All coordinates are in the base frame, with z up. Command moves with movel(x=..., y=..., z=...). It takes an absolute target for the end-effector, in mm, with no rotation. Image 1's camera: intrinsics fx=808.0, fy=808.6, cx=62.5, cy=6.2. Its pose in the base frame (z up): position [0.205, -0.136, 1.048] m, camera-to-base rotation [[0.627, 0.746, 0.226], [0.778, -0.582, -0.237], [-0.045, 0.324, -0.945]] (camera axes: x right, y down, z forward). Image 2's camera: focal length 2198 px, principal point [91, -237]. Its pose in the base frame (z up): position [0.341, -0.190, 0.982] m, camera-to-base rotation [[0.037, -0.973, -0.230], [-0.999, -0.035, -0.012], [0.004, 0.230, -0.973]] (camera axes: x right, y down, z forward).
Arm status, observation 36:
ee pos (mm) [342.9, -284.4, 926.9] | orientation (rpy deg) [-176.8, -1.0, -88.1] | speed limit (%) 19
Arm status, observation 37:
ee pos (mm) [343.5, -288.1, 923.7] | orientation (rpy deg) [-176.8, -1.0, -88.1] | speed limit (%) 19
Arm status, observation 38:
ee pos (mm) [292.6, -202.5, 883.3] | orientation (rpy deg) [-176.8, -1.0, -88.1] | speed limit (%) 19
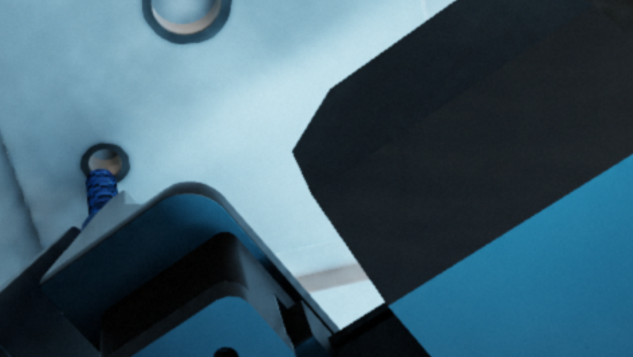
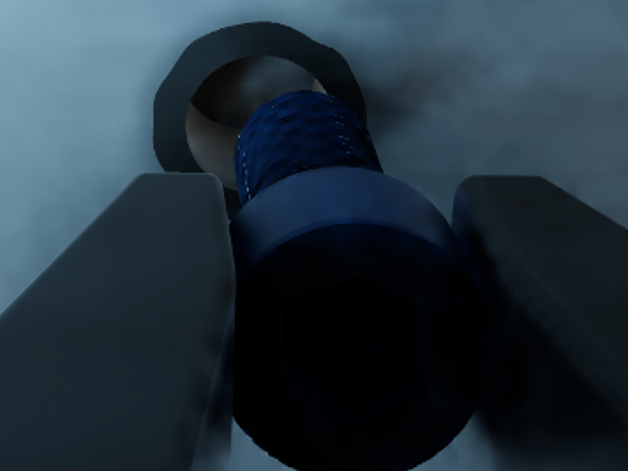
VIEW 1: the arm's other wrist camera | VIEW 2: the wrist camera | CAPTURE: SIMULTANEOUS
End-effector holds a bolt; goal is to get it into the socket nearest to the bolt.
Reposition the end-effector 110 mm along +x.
movel(x=402.6, y=-202.5, z=883.3)

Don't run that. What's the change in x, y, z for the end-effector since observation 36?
[-50.3, 81.9, -43.6]

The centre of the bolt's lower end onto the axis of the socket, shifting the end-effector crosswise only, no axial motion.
movel(x=291.9, y=-200.5, z=883.3)

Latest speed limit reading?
19%
